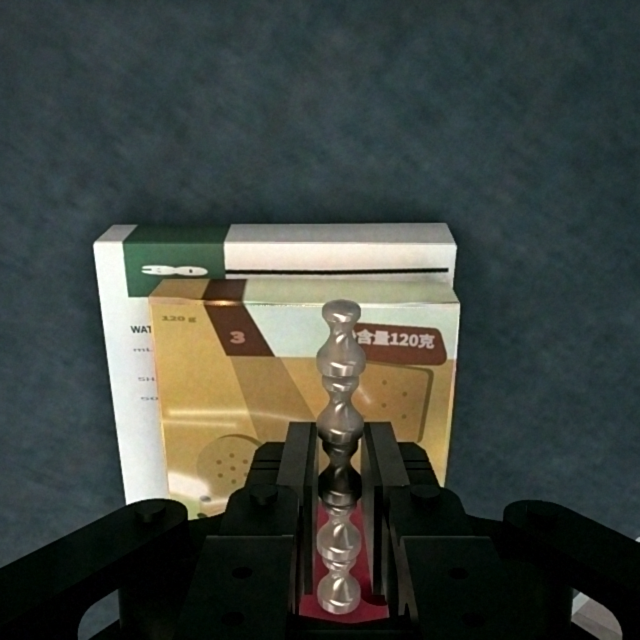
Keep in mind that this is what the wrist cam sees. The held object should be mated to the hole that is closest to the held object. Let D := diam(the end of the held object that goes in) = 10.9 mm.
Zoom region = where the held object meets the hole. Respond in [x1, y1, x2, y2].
[270, 450, 460, 640]
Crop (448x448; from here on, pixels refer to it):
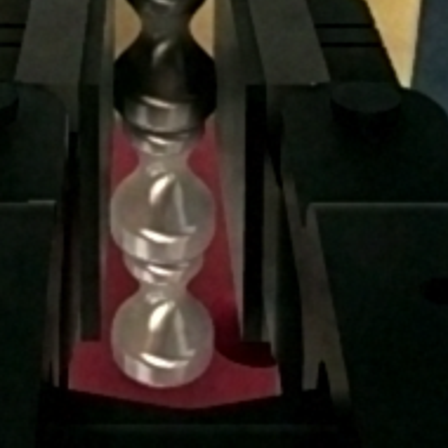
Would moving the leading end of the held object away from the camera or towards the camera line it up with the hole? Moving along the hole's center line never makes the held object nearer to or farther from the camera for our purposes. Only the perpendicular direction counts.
away
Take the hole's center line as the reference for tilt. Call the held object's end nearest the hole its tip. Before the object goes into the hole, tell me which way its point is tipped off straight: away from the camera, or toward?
Toward
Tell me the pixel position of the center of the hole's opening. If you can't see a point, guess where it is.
(257, 325)
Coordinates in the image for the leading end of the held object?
(162, 353)
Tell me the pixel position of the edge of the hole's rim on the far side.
(257, 286)
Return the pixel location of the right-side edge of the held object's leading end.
(213, 356)
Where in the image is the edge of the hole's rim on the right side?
(311, 328)
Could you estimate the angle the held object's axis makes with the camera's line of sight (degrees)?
46.9
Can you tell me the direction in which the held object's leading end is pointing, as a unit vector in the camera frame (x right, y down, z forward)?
[0.00, 0.94, 0.35]
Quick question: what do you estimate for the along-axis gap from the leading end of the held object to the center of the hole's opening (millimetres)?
6.3
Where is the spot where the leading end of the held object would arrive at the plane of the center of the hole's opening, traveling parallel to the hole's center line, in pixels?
(162, 397)
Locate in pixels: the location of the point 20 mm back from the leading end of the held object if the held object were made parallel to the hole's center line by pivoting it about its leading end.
(164, 206)
